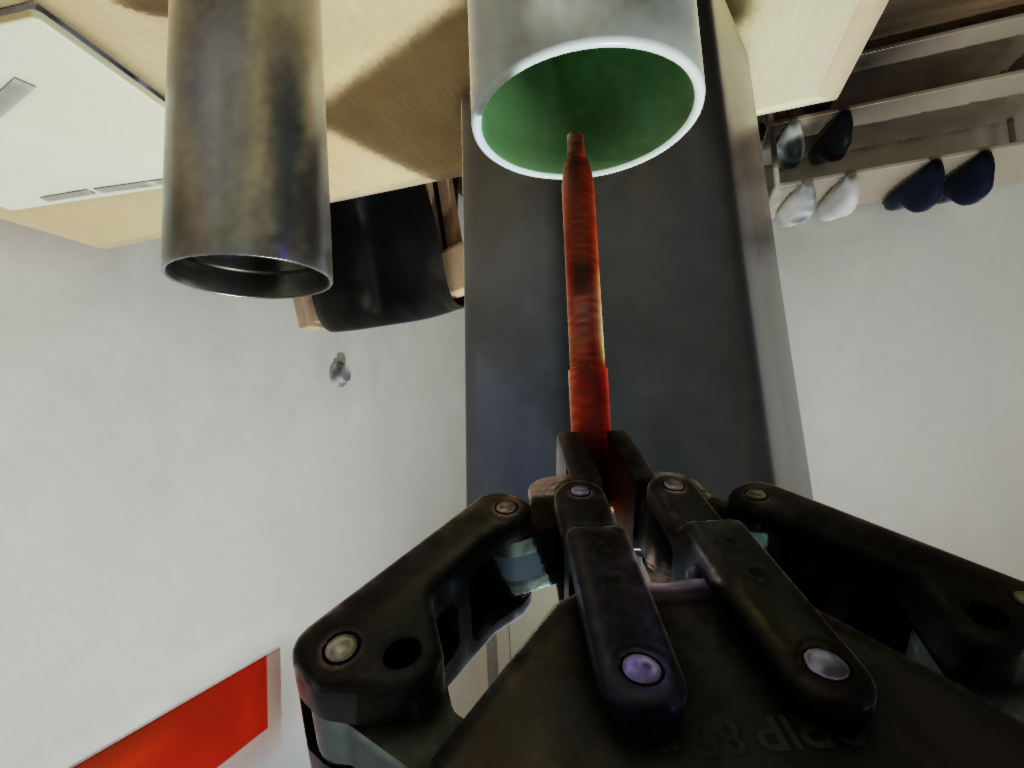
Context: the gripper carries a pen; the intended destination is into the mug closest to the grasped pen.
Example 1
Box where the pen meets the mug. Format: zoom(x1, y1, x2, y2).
zoom(320, 0, 750, 430)
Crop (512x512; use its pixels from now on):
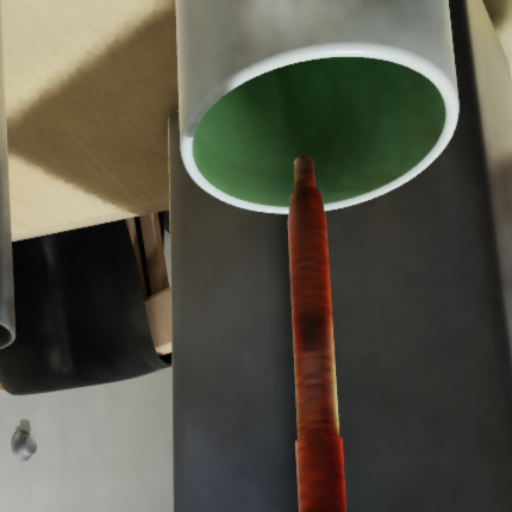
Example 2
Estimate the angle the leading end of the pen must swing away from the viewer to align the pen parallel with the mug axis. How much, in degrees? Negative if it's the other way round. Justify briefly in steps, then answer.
Leading end at (303, 161)
50 mm back along its center line: (311, 305)
If it were straight, that would be at (313, 313)
The difference has a component of 6.9 px toward the viewer
At about 1.01 px/mm, that's 6.9 / 1.01 = 6.8 mm
Its back end leans asin(6.8 / 50) = 8° that way, so its leading end points away from the viewer
So: -8
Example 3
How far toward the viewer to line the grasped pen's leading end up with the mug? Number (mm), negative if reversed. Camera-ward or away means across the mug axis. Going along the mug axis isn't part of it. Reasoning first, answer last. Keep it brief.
Leading end at (303, 161), mug at (315, 149)
Gap along the axis ≈ 1.2 mm
Pushed straight in, it lands at (303, 158)
Its miss has a component of 6.8 px away from the viewer
Scale that way ≈ 1.77 px/mm
Offset = 6.8 / 1.77 = 3.8 mm
So: 3.8
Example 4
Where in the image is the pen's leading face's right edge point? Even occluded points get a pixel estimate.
(313, 160)
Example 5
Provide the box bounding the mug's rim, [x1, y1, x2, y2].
[191, 59, 447, 210]
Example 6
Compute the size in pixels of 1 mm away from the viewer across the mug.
1.8
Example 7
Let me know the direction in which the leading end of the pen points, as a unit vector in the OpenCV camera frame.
[-0.02, -0.98, 0.22]
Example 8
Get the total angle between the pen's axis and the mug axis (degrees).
8
